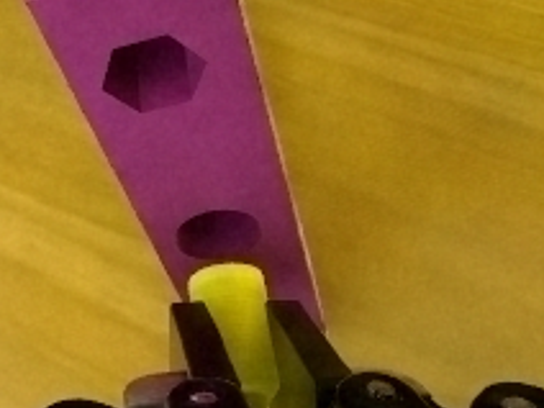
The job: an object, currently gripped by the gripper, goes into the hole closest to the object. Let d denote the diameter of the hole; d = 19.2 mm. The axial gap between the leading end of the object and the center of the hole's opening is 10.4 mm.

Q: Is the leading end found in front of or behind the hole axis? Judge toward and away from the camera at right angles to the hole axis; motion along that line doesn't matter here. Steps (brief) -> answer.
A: Leading end at (225, 279), hole at (218, 236)
Gap along the axis ≈ 10.4 mm
Pushed straight in, it lands at (219, 239)
Its miss has a component of 4.0 px away from the viewer
Scale that way ≈ 2.54 px/mm
Offset = 4.0 / 2.54 = 1.6 mm
Answer: Behind

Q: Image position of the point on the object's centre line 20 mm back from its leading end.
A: (237, 369)

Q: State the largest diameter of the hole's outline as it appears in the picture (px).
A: 87 px

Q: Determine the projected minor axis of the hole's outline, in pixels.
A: 49 px

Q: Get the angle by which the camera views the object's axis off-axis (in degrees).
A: 65°

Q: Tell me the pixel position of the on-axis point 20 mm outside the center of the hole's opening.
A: (229, 315)

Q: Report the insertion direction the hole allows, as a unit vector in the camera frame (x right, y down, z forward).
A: [-0.02, -0.78, 0.63]

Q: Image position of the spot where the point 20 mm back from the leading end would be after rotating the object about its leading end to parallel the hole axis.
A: (237, 365)
